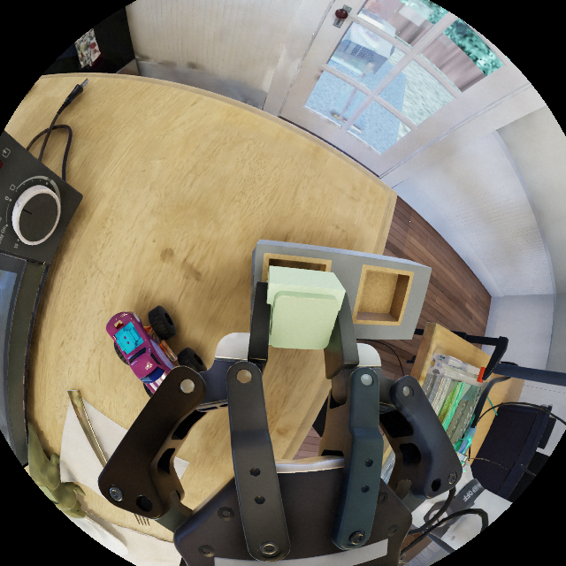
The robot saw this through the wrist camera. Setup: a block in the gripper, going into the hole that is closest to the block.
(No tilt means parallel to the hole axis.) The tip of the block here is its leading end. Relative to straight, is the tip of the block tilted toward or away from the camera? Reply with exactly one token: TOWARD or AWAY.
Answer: TOWARD
